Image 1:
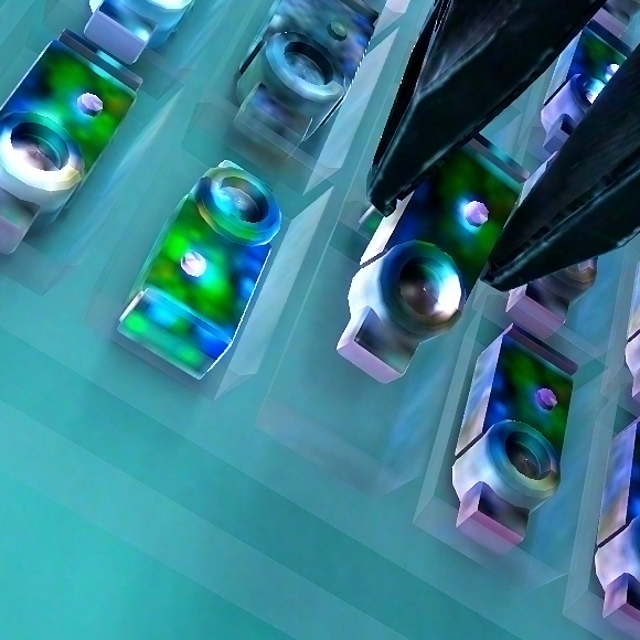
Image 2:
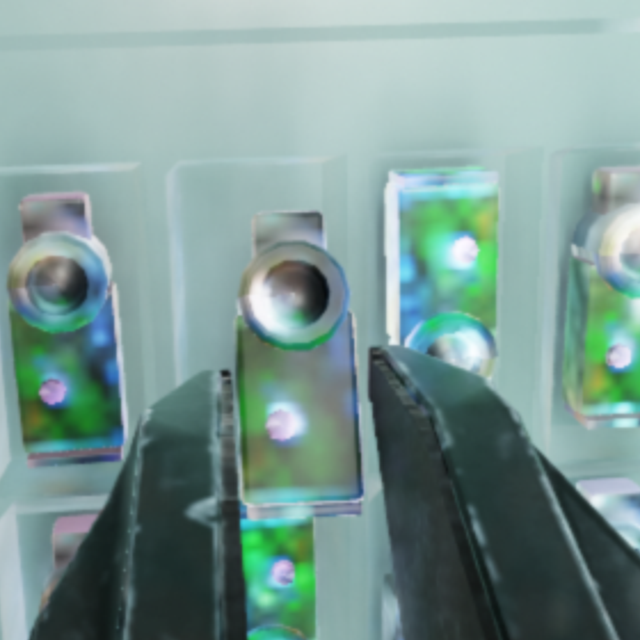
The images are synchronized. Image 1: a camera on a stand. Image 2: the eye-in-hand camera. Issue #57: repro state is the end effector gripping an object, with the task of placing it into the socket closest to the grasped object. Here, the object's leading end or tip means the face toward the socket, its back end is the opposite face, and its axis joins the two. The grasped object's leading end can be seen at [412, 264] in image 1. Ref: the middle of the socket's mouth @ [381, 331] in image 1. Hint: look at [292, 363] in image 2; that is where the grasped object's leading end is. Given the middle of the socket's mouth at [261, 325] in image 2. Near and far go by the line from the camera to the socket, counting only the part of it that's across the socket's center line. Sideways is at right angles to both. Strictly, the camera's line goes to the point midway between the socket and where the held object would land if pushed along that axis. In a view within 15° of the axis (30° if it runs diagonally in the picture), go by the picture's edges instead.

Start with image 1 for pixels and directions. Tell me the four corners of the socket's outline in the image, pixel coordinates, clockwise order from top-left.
[348, 194], [475, 278], [417, 485], [268, 393]

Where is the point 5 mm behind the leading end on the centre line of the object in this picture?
[431, 253]

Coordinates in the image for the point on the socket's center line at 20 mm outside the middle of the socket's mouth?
[468, 239]

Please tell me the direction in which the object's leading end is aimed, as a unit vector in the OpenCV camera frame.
[-0.48, 0.22, 0.85]

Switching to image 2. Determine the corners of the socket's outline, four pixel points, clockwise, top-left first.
[164, 160], [347, 153], [349, 475], [180, 485]

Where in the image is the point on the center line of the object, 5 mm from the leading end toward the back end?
[295, 359]

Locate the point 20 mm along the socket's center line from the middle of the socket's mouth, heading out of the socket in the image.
[281, 373]

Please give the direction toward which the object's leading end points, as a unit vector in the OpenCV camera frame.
[-0.01, 0.15, 0.99]

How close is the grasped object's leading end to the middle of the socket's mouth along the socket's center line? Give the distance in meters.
0.0104 m

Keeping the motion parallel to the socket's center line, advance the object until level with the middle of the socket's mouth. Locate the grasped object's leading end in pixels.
[281, 339]

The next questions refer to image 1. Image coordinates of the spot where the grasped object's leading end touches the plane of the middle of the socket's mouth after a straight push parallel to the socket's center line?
[369, 311]

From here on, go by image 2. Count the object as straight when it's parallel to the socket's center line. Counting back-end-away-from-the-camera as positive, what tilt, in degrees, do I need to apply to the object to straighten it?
22 degrees

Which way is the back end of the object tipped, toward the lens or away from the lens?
Toward the lens

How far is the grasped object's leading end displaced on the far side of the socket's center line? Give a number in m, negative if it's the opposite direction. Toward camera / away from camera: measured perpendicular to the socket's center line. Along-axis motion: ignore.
0.0028

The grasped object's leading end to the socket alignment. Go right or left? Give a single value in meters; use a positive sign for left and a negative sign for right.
0.0015

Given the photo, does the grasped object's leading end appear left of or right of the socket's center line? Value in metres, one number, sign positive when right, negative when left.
0.0015
